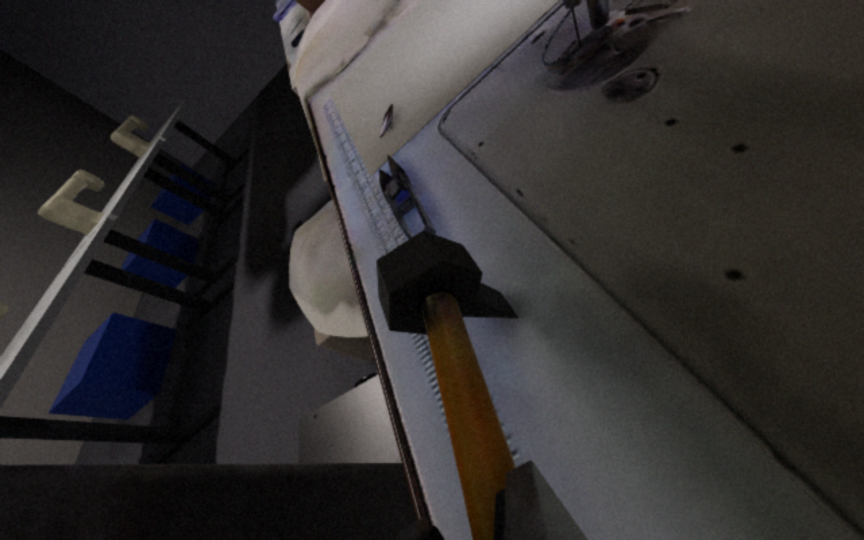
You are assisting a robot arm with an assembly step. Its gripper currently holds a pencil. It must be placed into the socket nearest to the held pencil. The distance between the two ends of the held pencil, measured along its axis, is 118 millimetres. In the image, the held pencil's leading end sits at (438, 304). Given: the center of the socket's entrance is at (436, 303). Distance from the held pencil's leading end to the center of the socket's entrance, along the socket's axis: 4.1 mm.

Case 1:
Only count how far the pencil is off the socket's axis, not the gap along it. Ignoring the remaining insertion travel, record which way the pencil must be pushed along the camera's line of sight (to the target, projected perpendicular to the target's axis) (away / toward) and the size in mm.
Away, 4.3 mm
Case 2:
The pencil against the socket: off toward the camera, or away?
toward the camera
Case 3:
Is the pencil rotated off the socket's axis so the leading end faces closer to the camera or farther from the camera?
farther
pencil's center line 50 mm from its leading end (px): (486, 467)
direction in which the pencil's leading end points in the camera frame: [-0.16, -0.52, 0.84]
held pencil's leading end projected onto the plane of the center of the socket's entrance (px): (434, 295)
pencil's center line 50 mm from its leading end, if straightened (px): (524, 472)
